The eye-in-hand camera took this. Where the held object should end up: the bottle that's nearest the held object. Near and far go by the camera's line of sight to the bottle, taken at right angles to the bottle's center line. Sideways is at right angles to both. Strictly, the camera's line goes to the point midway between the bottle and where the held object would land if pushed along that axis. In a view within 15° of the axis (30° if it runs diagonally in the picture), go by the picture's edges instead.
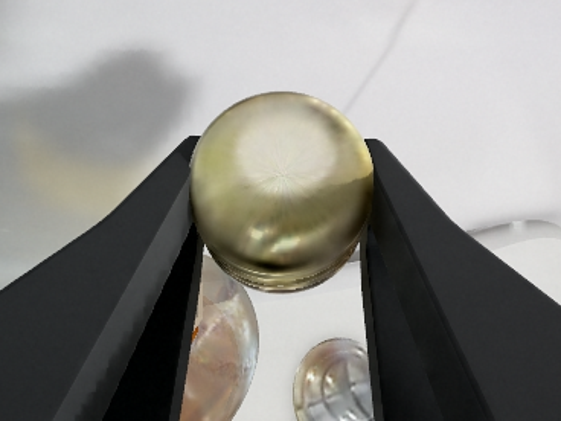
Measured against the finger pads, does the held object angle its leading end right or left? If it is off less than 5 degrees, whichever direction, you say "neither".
neither
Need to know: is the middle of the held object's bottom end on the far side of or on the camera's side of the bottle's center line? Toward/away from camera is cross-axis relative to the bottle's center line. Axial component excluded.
Camera's side
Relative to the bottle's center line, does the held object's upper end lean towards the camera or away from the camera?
Towards
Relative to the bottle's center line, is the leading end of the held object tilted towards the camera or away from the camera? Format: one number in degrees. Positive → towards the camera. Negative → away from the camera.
-17
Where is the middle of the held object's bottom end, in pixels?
(282, 206)
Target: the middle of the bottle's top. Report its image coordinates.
(162, 302)
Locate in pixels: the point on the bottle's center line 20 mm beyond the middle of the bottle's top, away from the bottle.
(175, 277)
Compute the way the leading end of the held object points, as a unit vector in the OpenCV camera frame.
[-0.07, 0.44, 0.89]
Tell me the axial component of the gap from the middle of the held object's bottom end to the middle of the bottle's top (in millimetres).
83
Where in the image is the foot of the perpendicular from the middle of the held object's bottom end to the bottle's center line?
(235, 159)
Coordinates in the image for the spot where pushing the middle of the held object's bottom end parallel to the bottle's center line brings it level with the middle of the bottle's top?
(192, 334)
